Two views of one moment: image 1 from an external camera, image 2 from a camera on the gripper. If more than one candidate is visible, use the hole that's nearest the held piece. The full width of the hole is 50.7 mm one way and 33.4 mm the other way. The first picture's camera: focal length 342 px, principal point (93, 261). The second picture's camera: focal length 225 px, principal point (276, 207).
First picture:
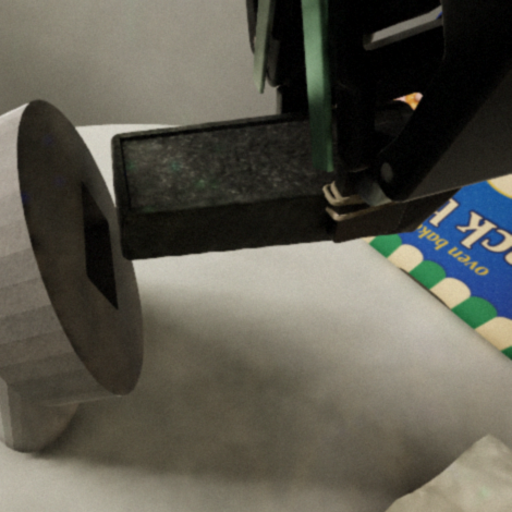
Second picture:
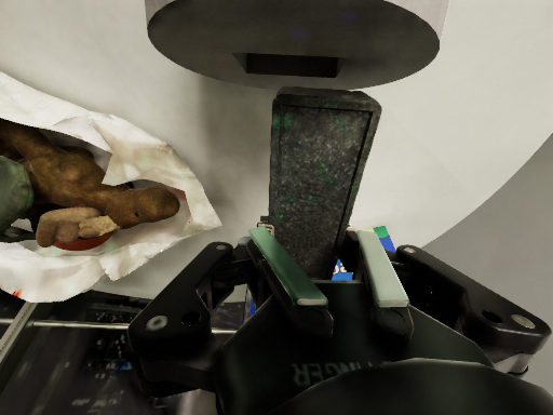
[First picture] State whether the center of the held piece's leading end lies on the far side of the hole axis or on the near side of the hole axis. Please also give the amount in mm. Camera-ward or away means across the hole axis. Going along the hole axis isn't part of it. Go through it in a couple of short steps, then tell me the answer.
The first picture: leading end at (115, 198), hole at (99, 244)
The second picture: leading end at (325, 91), hole at (289, 66)
Let g be the gap along the axis, d the offset away from the first picture's camera, and s the offset downward in the first picture
s ≈ -17.3 mm
In the first picture it looks 12.7 mm out along the axis: 0.96 g + 0.27 d + 0.02 s = 12.7
In the second picture it looks 18.0 mm across the axis (right is positive): 0.69 d - 0.72 s = 18.0
Solving: g = 11.3 mm, d = 8.0 mm
So: Far side, 8.0 mm
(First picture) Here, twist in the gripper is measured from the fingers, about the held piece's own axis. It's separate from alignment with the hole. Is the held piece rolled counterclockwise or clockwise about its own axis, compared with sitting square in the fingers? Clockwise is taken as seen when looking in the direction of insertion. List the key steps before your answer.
Across its leading end, its midline runs from (111, 163) to (120, 238)
Square in the fingers, that would run from (111, 168) to (119, 233)
So it's rolled about 8° counterclockwise
So: Counterclockwise
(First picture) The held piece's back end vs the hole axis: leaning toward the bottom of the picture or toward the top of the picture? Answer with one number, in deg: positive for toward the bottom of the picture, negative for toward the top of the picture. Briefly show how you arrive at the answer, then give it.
Leading end at (115, 198)
50 mm back along its center line: (229, 185)
If it were straight, that would be at (232, 157)
The difference has a component of 25.3 px toward the bottom of the picture
At about 2.42 px/mm, that's 25.3 / 2.42 = 10.5 mm
Its back end leans asin(10.5 / 50) = 12° that way, so its leading end points toward the top of the picture
So: 12
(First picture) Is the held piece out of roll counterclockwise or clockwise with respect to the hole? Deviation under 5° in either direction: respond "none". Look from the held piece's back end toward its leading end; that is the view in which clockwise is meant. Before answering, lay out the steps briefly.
Across its leading end, its midline runs from (111, 163) to (120, 238)
Matched to the hole, that would run from (111, 163) to (120, 238)
So it's rolled about 0°
So: none
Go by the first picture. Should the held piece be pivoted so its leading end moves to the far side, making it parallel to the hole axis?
Yes
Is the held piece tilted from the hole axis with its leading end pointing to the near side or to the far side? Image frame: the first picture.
Near side
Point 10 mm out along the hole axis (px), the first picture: (121, 238)
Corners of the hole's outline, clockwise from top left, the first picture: (80, 178), (108, 222), (118, 311), (86, 276)
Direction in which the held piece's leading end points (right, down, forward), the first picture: [-0.99, 0.10, 0.06]
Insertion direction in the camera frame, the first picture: [-0.92, 0.27, 0.30]
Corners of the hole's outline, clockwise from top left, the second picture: (230, 52), (349, 57), (335, 78), (246, 73)
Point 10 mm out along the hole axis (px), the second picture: (288, 89)
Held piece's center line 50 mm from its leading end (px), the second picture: (311, 182)
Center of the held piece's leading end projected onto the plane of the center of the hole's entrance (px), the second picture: (328, 65)
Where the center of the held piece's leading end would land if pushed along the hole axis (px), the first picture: (91, 206)
